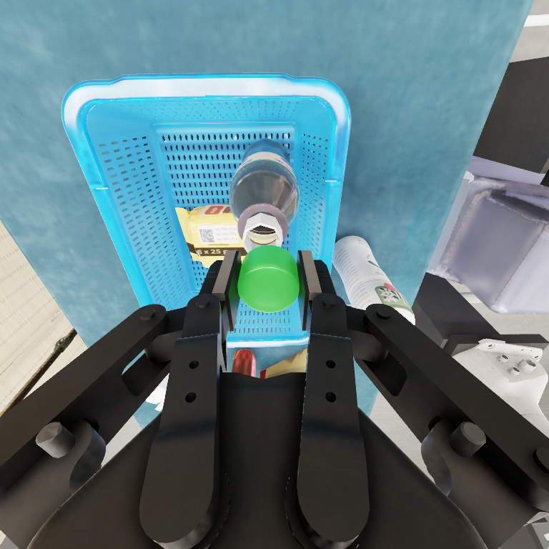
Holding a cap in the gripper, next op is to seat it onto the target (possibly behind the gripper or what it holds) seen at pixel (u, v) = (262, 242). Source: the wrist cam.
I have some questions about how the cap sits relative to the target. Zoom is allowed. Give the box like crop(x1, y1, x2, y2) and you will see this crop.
crop(210, 170, 330, 290)
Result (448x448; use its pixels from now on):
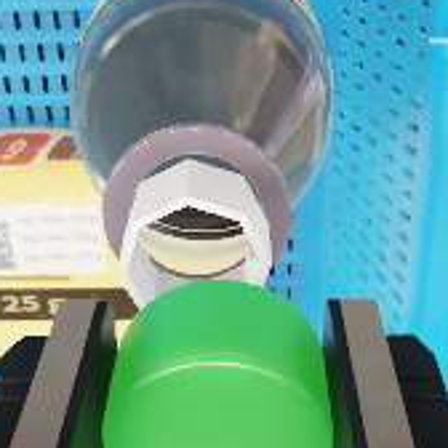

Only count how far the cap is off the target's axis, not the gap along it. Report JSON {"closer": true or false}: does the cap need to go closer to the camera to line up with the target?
{"closer": true}

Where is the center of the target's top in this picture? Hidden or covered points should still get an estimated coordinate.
[194, 269]

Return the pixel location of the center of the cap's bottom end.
[220, 371]

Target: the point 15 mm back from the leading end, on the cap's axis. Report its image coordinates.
[218, 433]

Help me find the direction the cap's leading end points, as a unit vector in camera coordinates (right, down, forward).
[0.01, -0.57, 0.82]

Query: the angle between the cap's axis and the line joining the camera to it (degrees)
33.6 deg

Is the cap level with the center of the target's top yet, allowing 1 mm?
no

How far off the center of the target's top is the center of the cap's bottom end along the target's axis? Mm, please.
22 mm

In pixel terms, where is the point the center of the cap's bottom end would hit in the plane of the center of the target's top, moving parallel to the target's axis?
[220, 298]

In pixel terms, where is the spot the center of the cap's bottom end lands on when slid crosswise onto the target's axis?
[190, 340]
